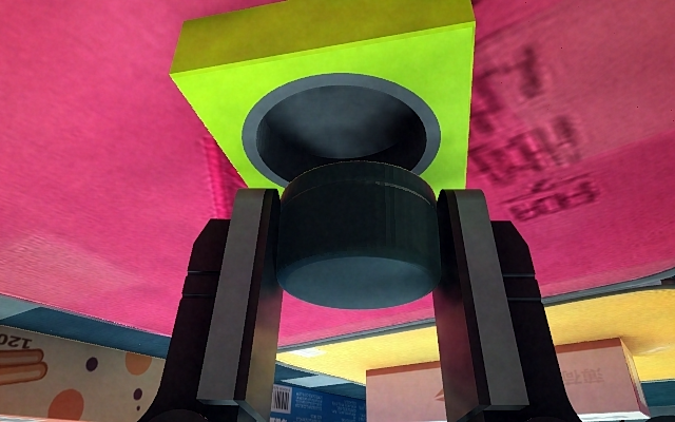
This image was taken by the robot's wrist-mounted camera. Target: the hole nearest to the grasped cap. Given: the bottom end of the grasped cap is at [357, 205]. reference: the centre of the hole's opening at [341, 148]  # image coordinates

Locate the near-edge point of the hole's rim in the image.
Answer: [338, 85]

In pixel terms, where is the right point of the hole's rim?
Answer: [425, 147]

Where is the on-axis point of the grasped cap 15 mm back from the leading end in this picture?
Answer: [358, 273]

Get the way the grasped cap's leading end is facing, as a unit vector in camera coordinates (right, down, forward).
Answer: [0.02, -0.86, 0.50]

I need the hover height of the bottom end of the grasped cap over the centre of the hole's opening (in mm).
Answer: 11.5 mm

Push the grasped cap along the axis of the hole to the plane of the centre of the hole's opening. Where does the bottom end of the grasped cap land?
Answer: [356, 160]

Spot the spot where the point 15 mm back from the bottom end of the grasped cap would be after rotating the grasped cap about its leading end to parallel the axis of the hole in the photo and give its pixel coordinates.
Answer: [359, 273]

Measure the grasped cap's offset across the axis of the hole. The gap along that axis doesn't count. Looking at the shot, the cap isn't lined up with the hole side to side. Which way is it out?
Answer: Right

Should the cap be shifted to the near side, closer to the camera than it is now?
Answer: Yes

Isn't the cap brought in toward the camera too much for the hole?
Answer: No
